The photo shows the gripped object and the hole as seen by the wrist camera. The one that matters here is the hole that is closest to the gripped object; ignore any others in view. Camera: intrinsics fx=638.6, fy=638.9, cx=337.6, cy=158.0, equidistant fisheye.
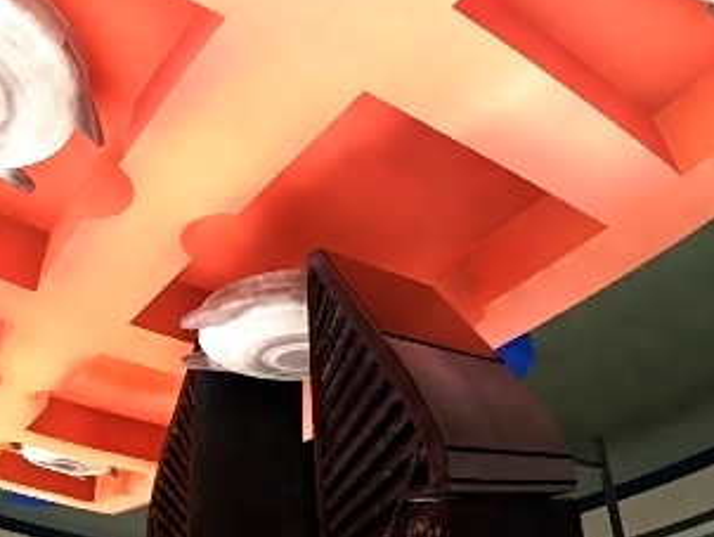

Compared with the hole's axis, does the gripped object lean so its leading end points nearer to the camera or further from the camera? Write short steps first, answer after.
If it were straight, the gripped object would be seen about 60° from end-on
It's seen about 66° from end-on
Its back end leans 66 - 60 = 6° further from the camera, so its leading end points nearer to the camera
Answer: nearer
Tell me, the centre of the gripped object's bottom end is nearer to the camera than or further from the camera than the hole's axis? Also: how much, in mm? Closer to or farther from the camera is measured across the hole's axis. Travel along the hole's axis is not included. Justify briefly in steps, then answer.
Leading end at [304, 310], hole at [351, 283]
Gap along the axis ≈ 3.9 mm
Pushed straight in, it lands at [304, 293]
Its miss has a component of 9.0 px further from the camera
Scale that way ≈ 2.61 px/mm
Offset = 9.0 / 2.61 = 3.4 mm
Answer: 3.4 mm further
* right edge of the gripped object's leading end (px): [408, 303]
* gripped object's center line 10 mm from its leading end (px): [307, 357]
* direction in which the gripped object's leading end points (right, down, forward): [-0.07, -0.79, 0.60]
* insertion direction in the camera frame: [-0.04, -0.72, 0.69]
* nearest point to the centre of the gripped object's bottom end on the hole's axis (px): [352, 300]
